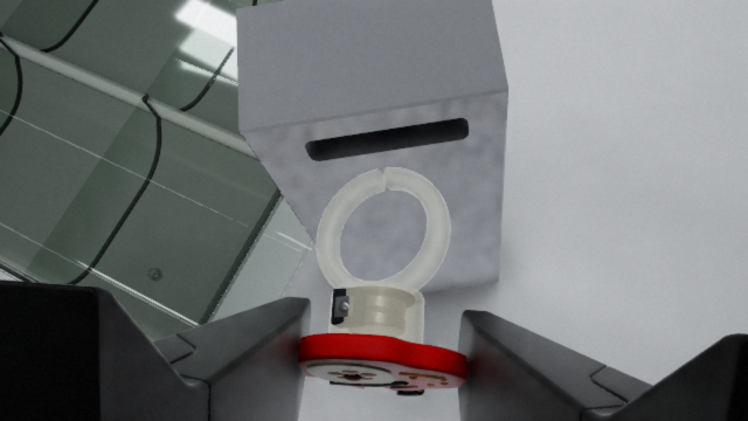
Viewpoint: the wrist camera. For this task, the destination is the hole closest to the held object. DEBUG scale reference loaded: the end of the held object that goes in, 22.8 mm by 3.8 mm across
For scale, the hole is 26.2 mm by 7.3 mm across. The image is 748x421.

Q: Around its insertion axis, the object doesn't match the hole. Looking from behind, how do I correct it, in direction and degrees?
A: Clockwise by 16.7°
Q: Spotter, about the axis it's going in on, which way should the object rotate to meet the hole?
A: Clockwise
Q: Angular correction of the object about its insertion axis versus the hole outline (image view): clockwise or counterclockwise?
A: clockwise
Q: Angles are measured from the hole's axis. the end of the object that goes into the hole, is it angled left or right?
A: right
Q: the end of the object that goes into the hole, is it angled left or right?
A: right
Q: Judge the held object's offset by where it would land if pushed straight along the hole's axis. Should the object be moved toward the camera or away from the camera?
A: toward the camera
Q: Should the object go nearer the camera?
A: Yes
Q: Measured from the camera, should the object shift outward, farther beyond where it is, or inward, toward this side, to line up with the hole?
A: Inward
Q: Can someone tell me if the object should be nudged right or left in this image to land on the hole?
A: It should be nudged right.
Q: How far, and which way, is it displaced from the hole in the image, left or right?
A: 0.9 mm left
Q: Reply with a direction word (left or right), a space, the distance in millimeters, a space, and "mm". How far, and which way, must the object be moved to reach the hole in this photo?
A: right 0.9 mm
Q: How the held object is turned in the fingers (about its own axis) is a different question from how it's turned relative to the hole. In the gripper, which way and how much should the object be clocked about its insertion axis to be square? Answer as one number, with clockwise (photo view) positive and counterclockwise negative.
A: 26.9°
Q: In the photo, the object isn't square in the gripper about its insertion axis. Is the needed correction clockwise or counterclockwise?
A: Clockwise
